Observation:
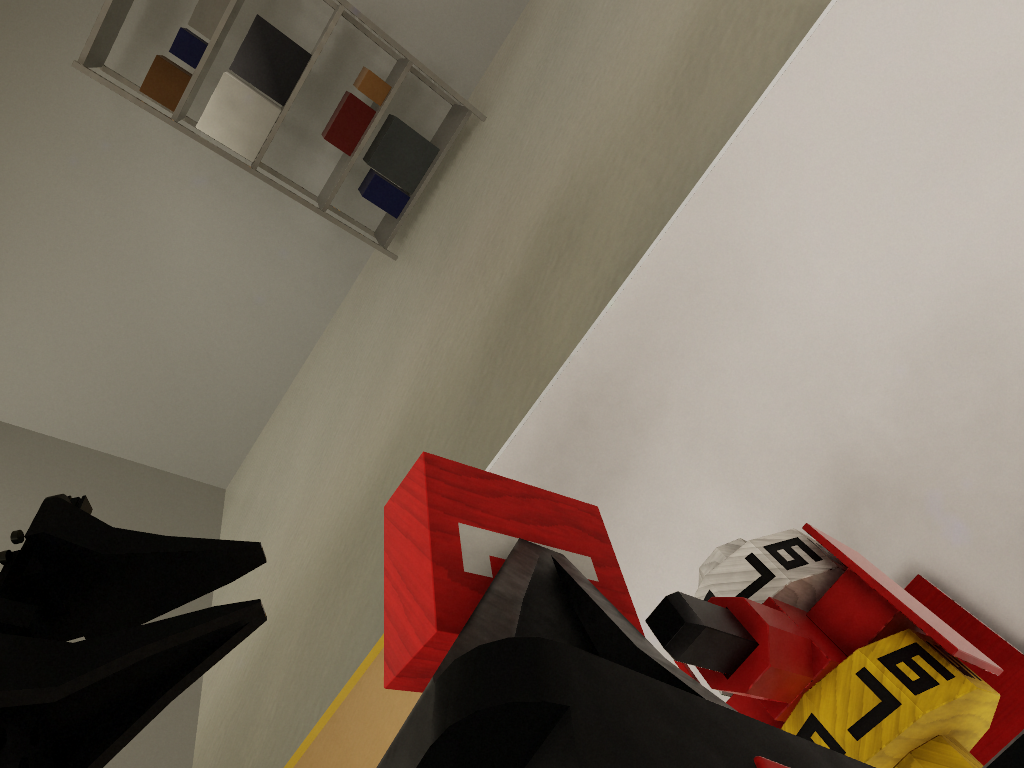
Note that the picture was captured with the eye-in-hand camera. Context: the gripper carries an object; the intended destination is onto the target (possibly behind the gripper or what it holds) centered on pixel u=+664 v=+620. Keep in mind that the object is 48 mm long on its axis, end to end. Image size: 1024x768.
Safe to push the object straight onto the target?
No. Swing the object's back end 3.4° up in the image and 6.5° towards the camera, pivoting on its leading end. Turn it 9.5° counterclockwise, as seen from its back end. Then slide it straight on.

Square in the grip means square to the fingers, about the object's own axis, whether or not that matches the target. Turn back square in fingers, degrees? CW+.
-12.3°
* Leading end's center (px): (598, 600)
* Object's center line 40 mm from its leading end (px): (442, 565)
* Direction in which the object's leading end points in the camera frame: [0.83, 0.34, 0.45]
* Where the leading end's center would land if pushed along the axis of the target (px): (664, 620)
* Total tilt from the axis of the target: 7.3°
